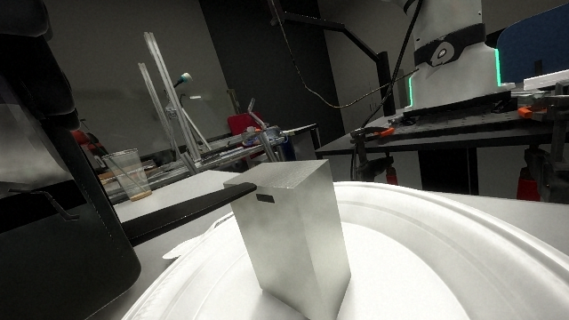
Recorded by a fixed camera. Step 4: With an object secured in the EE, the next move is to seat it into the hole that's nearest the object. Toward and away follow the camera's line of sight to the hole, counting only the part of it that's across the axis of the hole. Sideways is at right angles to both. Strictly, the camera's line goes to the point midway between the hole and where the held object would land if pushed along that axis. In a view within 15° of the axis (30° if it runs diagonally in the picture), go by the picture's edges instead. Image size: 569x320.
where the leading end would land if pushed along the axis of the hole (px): [256, 182]
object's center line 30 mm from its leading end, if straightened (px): [187, 224]

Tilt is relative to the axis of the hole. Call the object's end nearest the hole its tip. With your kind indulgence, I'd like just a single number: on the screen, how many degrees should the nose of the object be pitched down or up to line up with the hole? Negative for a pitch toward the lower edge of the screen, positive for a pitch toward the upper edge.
+8°

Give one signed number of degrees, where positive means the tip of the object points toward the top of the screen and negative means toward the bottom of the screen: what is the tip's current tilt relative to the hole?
-8
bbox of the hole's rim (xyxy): [255, 193, 274, 203]

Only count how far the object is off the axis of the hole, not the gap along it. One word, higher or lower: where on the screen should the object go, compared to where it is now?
lower

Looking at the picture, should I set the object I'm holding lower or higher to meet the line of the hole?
lower
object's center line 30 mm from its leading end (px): [183, 212]

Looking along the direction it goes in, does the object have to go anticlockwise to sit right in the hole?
Yes

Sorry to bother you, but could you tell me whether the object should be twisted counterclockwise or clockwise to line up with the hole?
Counterclockwise
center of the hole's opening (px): [264, 198]
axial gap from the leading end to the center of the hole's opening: 2.4 mm

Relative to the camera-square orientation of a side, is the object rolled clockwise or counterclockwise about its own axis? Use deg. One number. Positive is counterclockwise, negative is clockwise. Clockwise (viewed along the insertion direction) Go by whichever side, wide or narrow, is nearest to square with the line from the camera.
-27
